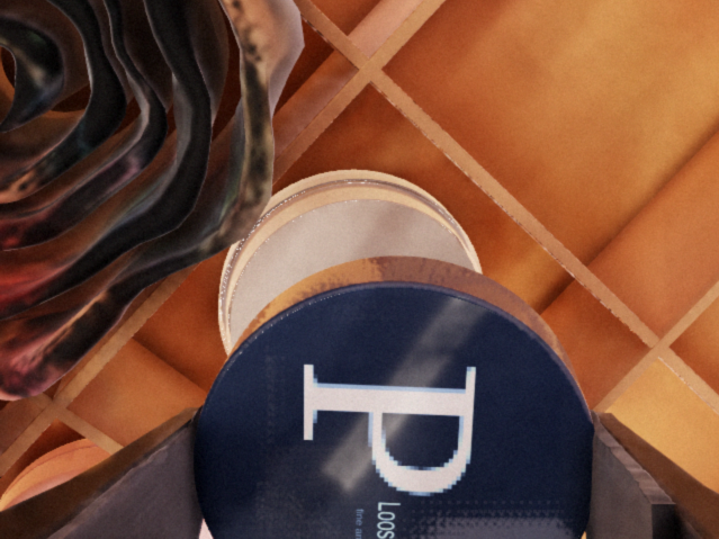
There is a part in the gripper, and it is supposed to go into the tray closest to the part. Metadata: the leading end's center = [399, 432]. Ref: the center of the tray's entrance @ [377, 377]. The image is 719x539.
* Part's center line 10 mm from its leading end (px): [396, 462]
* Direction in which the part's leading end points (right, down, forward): [0.01, -0.24, 0.97]
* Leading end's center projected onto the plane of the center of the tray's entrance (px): [382, 382]
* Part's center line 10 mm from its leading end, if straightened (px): [409, 463]
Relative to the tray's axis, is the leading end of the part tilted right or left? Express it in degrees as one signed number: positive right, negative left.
11.1
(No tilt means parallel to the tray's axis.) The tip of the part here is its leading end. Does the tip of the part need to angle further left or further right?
Further left
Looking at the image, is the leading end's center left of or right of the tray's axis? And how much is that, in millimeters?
Right, 0.6 mm
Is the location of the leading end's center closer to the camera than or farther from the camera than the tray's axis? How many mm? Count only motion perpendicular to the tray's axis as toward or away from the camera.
Farther, 1.5 mm
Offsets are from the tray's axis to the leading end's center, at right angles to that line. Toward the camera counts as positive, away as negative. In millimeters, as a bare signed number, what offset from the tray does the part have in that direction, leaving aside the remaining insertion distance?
-1.5
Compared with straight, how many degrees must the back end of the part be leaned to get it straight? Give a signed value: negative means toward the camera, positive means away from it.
+4.6°
